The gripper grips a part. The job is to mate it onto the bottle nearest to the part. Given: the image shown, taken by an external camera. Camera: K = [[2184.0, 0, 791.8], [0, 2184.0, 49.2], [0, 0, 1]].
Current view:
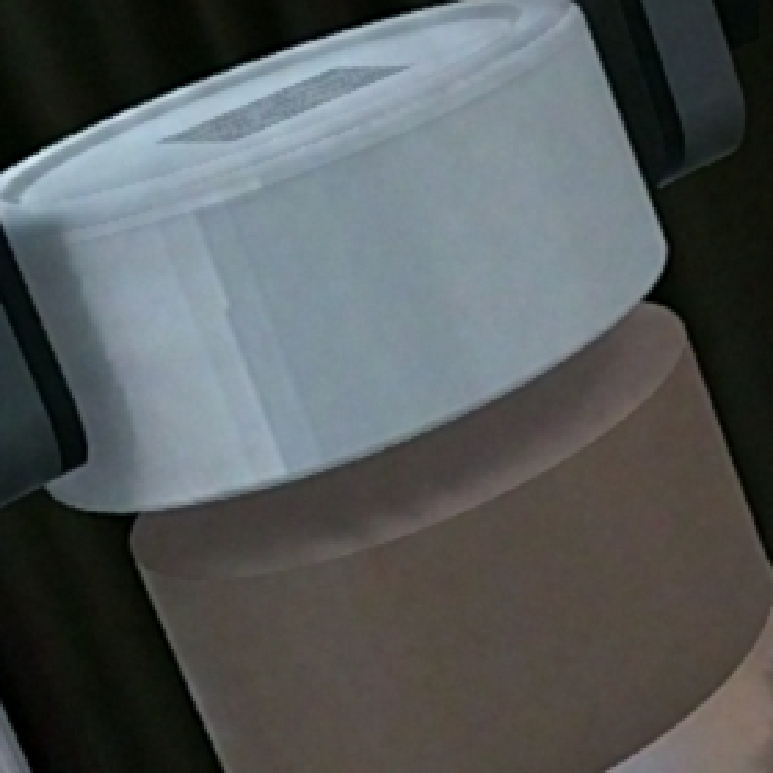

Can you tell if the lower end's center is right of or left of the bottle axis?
Left
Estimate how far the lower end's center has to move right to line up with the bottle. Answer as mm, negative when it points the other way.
1
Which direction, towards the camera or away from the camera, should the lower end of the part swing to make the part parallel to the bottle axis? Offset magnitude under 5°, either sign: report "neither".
neither
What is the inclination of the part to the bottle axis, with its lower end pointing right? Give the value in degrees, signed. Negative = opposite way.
-1
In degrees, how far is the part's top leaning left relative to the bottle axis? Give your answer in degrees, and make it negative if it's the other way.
-1
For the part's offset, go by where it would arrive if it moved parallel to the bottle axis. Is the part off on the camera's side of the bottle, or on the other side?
the other side
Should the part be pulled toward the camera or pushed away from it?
pulled
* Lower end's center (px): (364, 355)
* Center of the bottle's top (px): (411, 423)
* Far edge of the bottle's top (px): (382, 351)
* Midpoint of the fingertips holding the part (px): (312, 224)
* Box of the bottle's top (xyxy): [128, 298, 685, 578]
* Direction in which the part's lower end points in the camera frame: [0.30, 0.93, 0.20]
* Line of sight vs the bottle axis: 72°
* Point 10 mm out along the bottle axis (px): (356, 281)
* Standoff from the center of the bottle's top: 5 mm
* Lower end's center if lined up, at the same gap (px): (386, 359)
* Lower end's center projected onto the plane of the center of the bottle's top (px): (388, 418)
